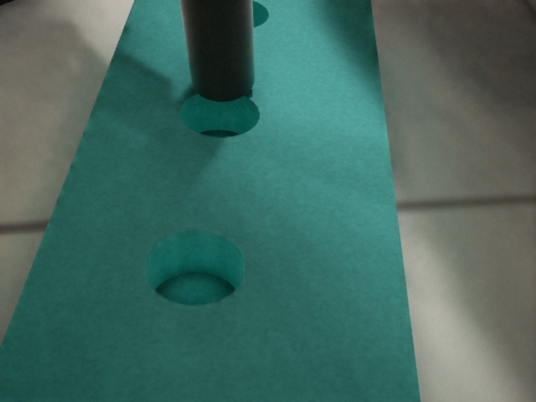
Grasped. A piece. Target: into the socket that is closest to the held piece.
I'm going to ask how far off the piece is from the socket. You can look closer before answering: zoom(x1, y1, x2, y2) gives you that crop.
zoom(110, 0, 330, 220)
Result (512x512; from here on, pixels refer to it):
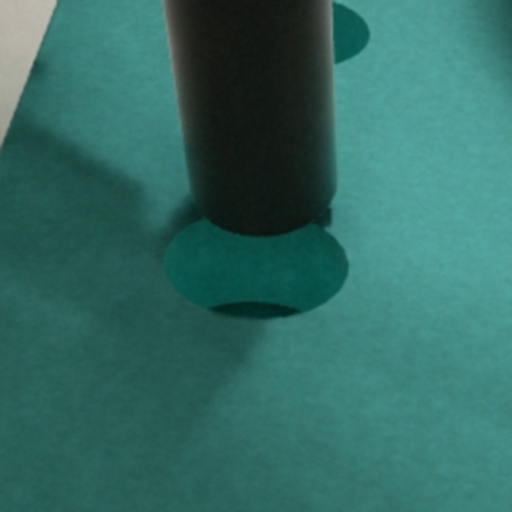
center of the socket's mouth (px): (256, 262)
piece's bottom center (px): (263, 182)
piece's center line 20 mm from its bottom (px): (252, 62)
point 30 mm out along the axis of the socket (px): (262, 37)
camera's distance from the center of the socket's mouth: 20.8 cm
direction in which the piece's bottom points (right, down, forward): [0.01, 0.55, 0.83]
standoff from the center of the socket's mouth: 2.7 mm
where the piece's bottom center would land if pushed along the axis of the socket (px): (263, 200)
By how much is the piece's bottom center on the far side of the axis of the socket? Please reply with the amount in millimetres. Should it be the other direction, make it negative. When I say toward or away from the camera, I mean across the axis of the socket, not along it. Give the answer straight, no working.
13.5
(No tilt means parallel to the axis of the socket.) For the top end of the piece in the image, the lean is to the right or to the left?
left
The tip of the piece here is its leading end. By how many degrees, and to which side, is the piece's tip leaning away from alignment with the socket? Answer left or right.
5 degrees, right
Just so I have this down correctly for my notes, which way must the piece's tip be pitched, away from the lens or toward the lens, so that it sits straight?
Toward
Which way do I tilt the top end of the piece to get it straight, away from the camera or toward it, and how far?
Away from the camera, 14 degrees
